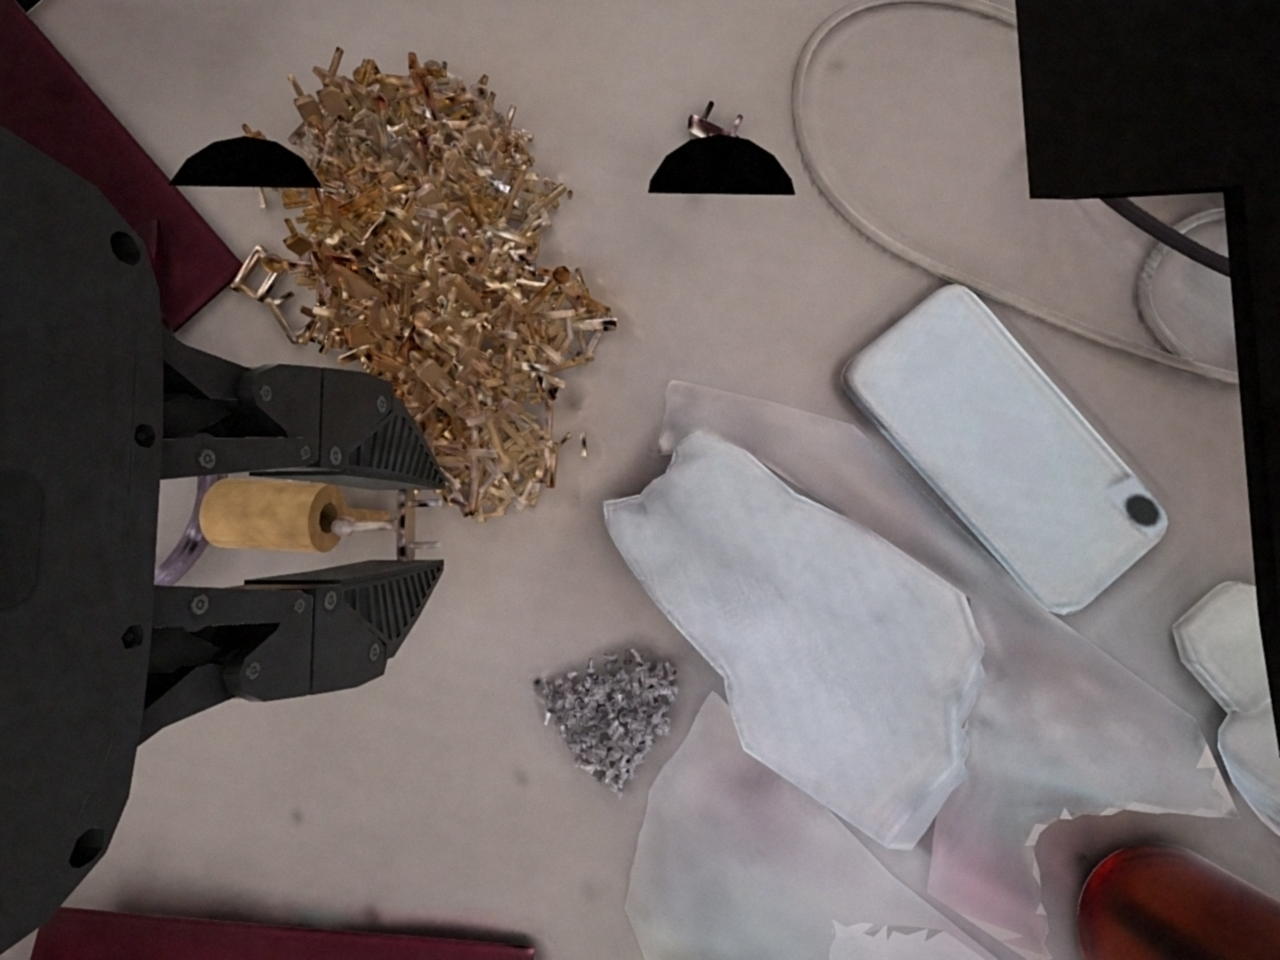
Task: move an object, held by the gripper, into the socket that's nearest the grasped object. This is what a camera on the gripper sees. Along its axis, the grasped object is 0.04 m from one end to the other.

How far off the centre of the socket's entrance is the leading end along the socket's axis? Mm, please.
2.3 mm

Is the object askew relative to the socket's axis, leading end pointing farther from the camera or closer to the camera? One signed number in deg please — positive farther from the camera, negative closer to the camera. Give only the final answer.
+4

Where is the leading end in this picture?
x=334, y=526

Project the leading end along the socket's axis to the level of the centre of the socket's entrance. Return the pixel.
x=328, y=526

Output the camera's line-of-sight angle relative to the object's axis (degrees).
57°

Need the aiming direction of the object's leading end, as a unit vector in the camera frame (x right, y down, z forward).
[-1.00, 0.03, 0.07]

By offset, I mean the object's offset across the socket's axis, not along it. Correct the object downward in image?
No

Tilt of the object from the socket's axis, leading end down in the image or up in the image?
Down

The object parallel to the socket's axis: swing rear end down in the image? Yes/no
Yes

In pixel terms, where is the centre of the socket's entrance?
x=328, y=518
